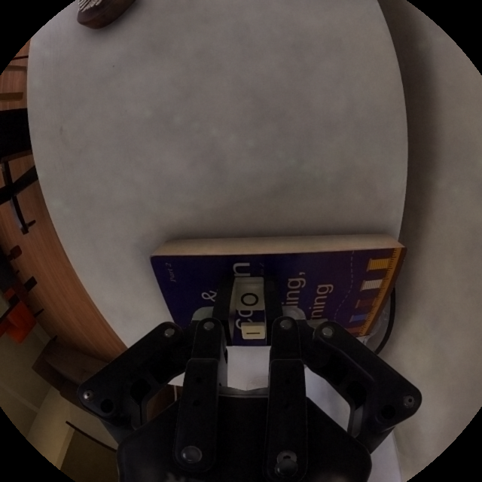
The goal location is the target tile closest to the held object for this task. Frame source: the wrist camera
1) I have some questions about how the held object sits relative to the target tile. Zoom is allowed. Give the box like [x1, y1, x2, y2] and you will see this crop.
[190, 250, 290, 350]
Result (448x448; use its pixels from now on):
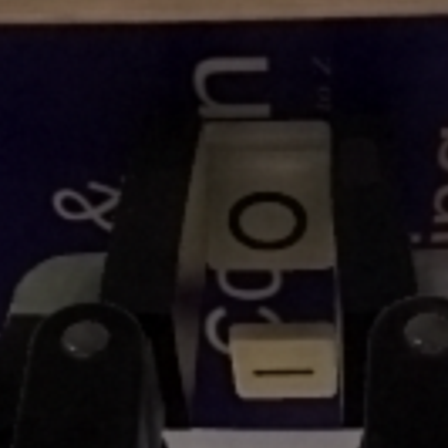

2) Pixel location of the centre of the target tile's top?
x=267, y=187

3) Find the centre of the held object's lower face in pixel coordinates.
x=268, y=205

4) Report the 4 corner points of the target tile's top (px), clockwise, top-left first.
x=198, y=139, x=332, y=136, x=332, y=231, x=209, y=233

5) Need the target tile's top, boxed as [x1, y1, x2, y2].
[198, 136, 332, 233]

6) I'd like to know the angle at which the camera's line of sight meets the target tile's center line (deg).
42

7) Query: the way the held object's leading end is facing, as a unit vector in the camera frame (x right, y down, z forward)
[0.07, -0.31, 0.95]

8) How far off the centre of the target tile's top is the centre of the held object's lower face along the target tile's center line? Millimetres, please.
1.9 mm

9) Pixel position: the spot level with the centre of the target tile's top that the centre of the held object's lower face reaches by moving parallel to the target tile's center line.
x=269, y=197

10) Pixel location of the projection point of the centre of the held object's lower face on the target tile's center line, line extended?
x=267, y=196

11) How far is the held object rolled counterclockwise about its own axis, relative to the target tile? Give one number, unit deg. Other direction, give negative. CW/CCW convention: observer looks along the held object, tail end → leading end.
0

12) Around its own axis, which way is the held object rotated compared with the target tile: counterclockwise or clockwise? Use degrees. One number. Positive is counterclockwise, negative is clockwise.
0

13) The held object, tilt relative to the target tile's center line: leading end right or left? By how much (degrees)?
0 degrees

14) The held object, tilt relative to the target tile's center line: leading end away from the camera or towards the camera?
away

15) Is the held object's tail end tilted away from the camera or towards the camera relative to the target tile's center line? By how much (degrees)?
10 degrees towards

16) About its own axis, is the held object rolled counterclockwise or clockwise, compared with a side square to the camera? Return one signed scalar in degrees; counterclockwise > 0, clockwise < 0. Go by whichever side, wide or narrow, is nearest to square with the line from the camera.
4

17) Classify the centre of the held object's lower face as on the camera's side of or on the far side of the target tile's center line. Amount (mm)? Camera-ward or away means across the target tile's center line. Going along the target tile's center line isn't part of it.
2.0 mm to the far side

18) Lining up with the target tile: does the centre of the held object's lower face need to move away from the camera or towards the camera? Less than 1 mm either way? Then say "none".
towards
